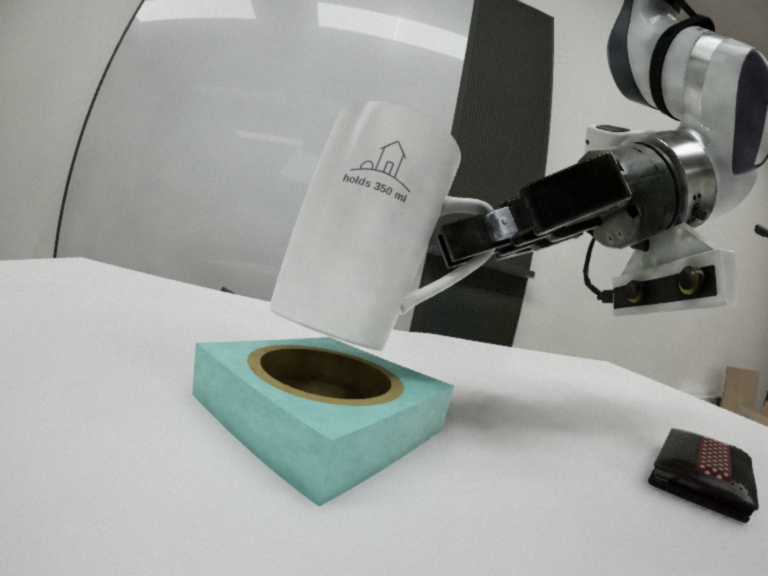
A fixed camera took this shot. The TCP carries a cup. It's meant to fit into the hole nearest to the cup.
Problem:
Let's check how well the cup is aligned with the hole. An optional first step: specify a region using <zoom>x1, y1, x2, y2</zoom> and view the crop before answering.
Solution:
<zoom>70, 136, 510, 576</zoom>
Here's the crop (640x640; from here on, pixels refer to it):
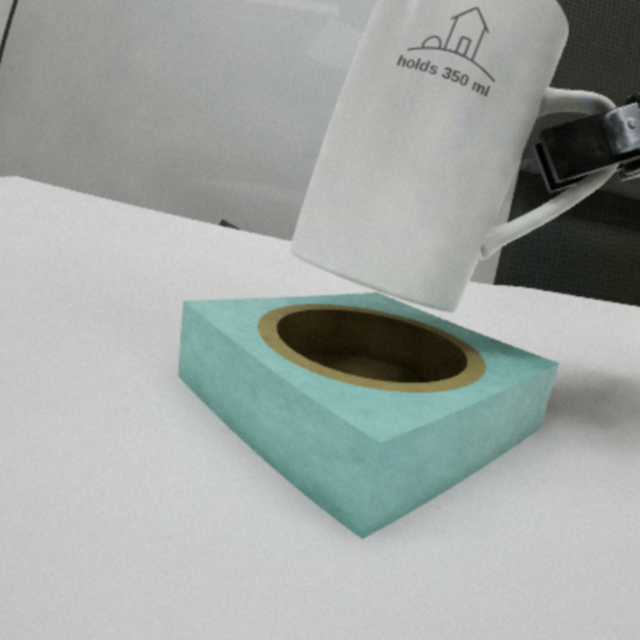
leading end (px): [372, 282]
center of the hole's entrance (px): [372, 340]
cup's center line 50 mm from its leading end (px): [415, 165]
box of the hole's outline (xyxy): [277, 309, 467, 382]
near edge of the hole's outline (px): [367, 378]
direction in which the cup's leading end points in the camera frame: [-0.33, 0.94, -0.11]
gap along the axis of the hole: 22.9 mm
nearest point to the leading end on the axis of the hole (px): [383, 286]
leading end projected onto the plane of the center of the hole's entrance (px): [361, 336]
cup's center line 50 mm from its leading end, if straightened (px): [397, 158]

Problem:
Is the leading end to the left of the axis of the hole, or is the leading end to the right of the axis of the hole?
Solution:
left

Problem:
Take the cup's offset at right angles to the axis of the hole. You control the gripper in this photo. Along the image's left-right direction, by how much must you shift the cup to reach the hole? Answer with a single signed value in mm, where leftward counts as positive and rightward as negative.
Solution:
-4.6 mm

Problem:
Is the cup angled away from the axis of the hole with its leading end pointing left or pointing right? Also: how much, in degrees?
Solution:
left, 8°

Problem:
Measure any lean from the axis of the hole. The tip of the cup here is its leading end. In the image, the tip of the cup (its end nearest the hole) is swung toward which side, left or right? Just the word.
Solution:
left

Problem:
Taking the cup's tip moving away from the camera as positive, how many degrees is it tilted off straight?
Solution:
-9°

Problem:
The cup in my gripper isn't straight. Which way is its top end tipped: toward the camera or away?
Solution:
Away from the camera.
